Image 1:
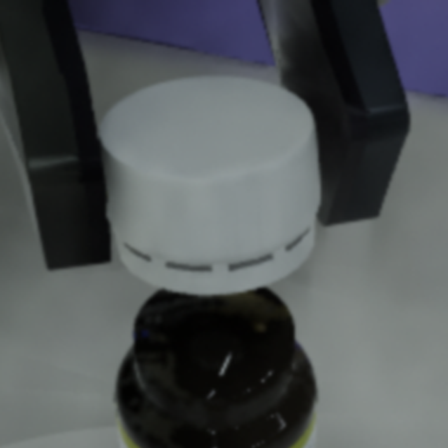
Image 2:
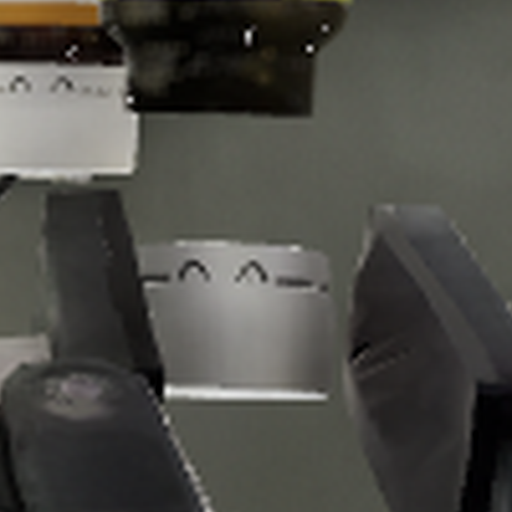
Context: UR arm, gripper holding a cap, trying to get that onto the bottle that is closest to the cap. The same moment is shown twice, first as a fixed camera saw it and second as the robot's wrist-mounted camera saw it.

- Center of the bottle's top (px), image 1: (214, 330)
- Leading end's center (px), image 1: (216, 239)
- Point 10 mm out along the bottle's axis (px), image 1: (212, 266)
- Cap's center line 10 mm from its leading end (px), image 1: (209, 154)
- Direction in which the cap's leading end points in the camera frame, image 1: [0.00, 0.75, 0.66]
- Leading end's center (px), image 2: (220, 254)
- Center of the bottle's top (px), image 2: (218, 114)
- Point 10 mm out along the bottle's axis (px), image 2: (215, 217)
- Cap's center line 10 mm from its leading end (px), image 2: (218, 357)
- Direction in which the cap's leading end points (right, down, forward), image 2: [0.04, -0.99, 0.14]
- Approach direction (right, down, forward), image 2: [0.03, -1.00, -0.04]
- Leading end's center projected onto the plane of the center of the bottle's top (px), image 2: (224, 114)
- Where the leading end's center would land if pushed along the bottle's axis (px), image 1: (219, 327)
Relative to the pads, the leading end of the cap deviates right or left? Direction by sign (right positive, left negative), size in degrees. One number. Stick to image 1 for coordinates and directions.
0
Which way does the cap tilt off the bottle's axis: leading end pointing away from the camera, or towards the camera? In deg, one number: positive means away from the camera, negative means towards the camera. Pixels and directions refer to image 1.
-10
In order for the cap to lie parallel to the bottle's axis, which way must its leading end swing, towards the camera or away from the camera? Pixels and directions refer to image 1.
Away
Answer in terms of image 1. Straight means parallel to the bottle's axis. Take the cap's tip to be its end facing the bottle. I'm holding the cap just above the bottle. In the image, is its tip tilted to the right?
Yes
